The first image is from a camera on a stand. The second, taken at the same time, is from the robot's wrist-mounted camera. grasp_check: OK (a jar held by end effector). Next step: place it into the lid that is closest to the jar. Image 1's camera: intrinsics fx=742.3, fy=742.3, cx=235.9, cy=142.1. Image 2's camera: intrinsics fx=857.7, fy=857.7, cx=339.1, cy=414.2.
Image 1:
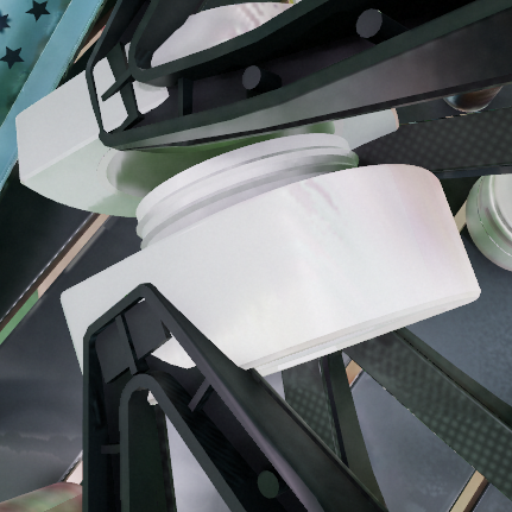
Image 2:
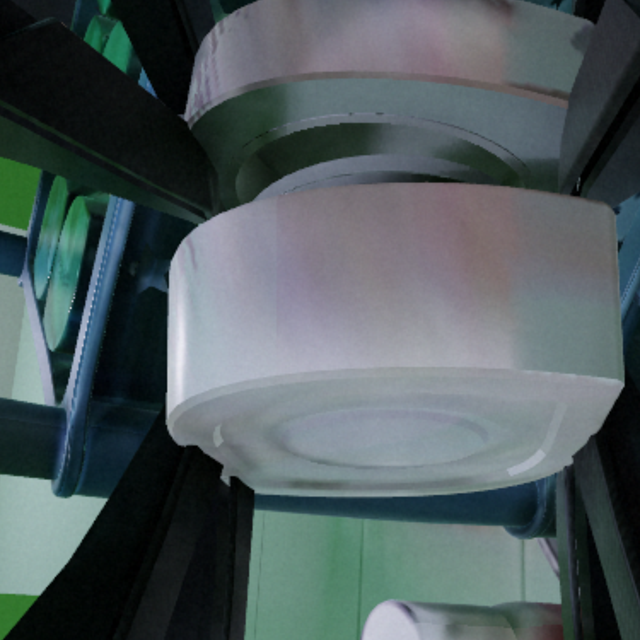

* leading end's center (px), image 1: (243, 183)
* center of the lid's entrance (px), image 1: (222, 158)
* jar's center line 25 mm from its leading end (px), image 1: (295, 335)
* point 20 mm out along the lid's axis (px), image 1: (248, 276)
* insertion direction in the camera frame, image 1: [-0.21, -0.90, 0.37]
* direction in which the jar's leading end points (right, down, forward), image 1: [-0.31, -0.89, 0.32]
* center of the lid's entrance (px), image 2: (380, 206)
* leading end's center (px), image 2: (382, 236)
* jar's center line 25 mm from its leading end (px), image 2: (385, 424)
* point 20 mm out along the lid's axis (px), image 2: (368, 351)
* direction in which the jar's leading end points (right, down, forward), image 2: [0.00, -0.96, 0.30]
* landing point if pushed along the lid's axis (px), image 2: (385, 197)
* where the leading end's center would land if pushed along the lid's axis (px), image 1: (236, 153)
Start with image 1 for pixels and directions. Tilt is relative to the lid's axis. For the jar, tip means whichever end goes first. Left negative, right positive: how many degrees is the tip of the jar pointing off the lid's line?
-6°
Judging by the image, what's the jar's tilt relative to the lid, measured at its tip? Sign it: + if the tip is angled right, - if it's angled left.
-6°
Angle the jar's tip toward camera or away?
away
